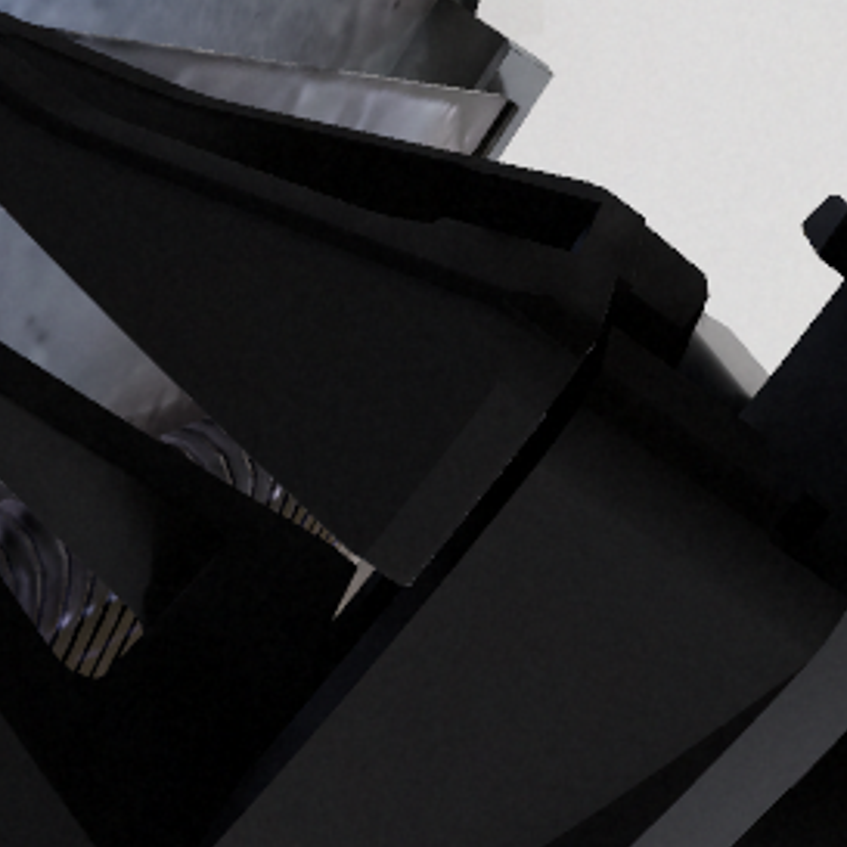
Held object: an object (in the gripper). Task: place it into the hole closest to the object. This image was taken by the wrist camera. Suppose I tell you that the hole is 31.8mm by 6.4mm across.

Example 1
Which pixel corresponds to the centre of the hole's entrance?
(480, 147)
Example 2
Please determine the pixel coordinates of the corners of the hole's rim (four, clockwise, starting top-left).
(501, 94), (520, 106), (459, 200), (440, 188)
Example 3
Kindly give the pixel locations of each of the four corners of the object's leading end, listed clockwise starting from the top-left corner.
(503, 96), (508, 99), (456, 176), (451, 172)
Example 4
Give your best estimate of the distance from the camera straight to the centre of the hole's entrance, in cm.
37.7 cm
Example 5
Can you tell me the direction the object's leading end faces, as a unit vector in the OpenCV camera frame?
[0.33, 0.01, 0.94]
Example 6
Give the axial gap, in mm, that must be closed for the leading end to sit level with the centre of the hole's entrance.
Can't tell exactly when looking along the axis: about 0 to 5 mm. A look from the side would settle it.
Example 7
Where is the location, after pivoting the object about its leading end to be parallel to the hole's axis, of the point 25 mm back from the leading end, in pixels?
(482, 152)
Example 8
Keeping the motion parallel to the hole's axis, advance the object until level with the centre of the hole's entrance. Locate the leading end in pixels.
(479, 136)
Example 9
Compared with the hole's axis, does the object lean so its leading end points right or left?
Right
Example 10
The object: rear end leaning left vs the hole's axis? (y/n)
Yes
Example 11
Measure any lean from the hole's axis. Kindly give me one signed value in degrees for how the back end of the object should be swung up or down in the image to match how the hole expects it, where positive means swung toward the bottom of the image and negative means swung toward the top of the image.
+9°
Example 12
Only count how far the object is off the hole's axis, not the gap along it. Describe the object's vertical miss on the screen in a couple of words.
Too far up
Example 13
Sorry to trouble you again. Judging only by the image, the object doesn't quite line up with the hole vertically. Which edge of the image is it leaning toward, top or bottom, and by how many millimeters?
Top, 3.3 mm
